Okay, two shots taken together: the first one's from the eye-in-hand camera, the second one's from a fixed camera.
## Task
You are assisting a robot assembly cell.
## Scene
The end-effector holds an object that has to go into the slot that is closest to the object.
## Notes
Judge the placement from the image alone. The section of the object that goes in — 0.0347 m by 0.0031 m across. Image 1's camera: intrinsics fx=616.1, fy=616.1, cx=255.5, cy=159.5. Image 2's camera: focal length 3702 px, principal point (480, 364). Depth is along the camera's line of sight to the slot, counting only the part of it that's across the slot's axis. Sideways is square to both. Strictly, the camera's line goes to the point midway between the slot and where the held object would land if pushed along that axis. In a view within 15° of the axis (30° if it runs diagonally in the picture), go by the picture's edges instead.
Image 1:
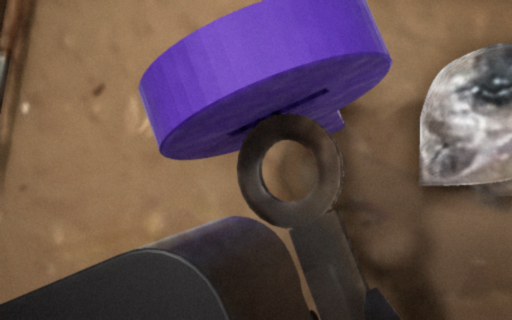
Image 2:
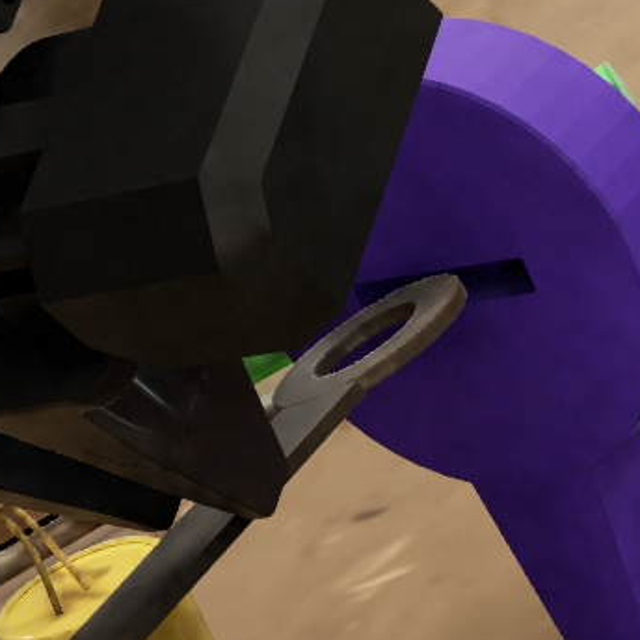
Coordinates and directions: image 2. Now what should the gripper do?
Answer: Turn the object 11 degrees clockwise, as seen from its rear end. Shift the object 3 mm to the right and 3 mm toward the viewer. Then slide it straight in.

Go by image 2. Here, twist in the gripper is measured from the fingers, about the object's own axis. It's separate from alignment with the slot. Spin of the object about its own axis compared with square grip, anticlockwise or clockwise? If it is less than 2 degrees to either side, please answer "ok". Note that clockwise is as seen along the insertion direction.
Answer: anticlockwise
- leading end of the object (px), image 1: (267, 118)
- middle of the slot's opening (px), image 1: (277, 113)
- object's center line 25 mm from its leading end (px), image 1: (293, 185)
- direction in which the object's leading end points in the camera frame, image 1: [-0.35, -0.93, 0.14]
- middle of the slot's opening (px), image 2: (442, 288)
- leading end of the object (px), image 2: (423, 287)
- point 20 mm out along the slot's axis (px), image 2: (387, 346)
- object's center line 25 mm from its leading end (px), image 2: (354, 363)
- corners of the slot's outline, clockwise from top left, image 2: (351, 284), (521, 257), (537, 292), (366, 318)
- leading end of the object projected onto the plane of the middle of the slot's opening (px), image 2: (424, 285)
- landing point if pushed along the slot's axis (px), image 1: (267, 116)
